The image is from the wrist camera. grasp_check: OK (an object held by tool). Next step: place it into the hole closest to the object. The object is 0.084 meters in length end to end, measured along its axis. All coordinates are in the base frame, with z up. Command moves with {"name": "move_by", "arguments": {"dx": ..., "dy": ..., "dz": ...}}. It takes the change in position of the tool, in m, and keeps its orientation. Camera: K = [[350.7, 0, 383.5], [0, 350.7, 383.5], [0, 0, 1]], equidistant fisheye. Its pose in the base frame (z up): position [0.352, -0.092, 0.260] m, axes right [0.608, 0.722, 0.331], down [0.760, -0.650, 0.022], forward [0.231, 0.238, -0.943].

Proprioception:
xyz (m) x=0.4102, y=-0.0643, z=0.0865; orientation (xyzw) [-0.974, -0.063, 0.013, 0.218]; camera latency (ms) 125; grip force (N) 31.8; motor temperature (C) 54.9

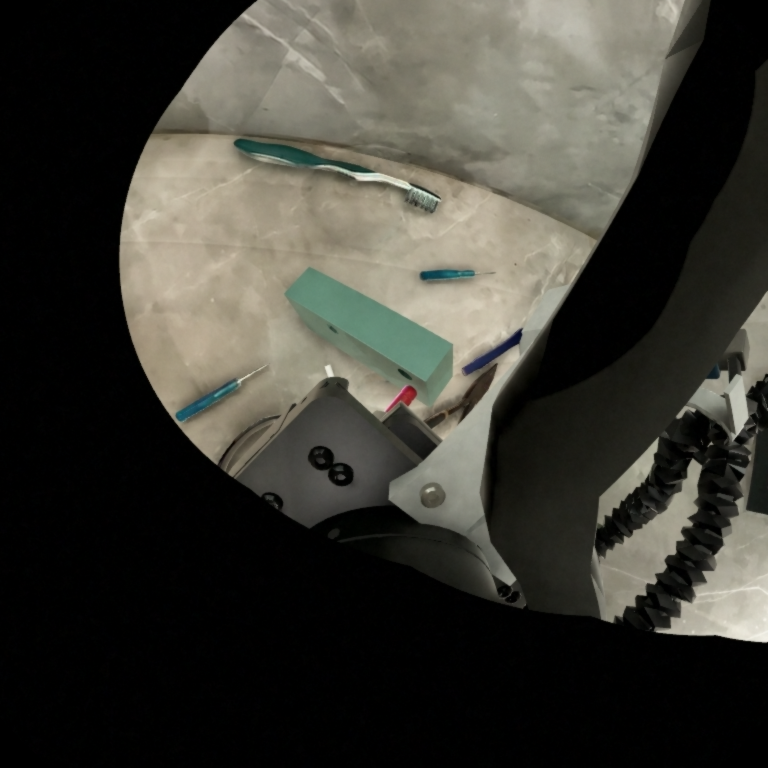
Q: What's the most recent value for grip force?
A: 31.8 N
